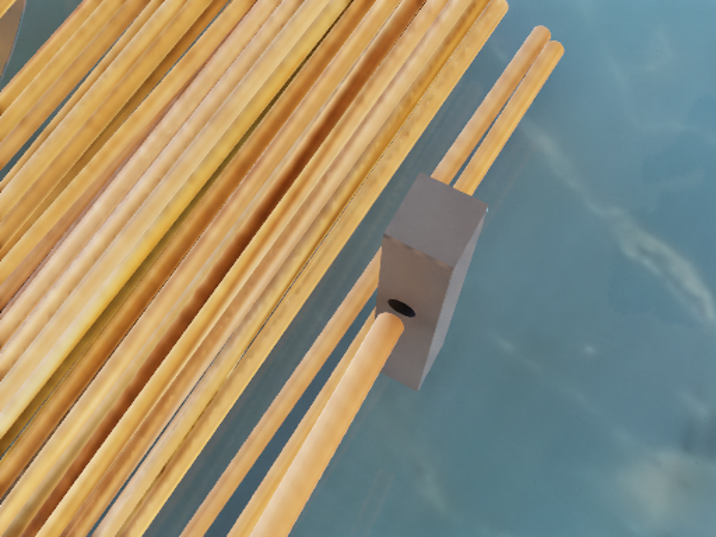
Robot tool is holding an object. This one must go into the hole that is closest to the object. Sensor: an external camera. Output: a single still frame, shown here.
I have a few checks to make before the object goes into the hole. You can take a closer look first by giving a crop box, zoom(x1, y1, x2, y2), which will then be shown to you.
zoom(290, 250, 450, 410)
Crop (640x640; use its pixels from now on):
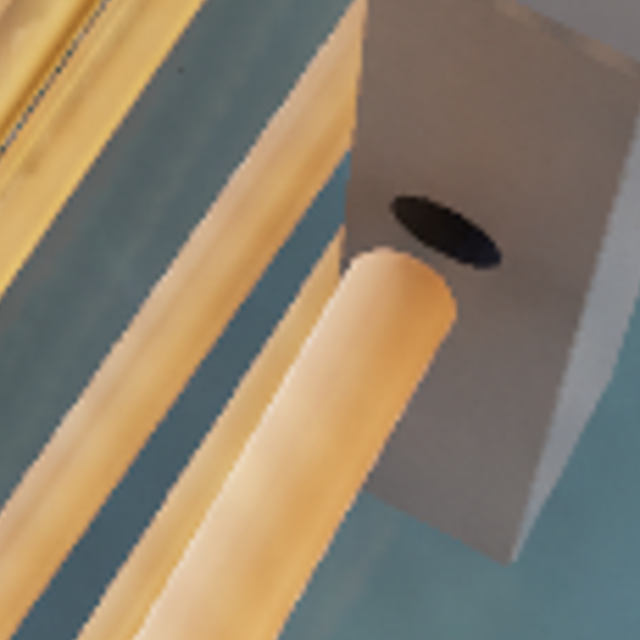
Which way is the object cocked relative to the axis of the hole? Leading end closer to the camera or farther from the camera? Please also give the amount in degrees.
Farther, 13 degrees
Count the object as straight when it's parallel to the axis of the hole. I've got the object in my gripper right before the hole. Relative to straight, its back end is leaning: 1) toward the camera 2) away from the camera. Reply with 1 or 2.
1
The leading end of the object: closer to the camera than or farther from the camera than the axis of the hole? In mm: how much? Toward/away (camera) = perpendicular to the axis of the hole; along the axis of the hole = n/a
Farther, 0.7 mm
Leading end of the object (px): (406, 285)
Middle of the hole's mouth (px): (446, 232)
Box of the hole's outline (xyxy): [391, 195, 501, 268]
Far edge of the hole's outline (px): (435, 251)
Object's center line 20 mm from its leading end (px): (264, 534)
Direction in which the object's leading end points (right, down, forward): [0.44, -0.69, 0.57]
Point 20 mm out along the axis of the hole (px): (294, 504)
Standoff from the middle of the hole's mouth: 4.1 mm
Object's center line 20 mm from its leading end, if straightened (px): (252, 560)
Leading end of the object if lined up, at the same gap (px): (416, 286)
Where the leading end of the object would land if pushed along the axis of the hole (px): (436, 231)
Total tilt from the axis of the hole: 13 degrees
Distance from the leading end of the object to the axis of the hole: 0.9 mm
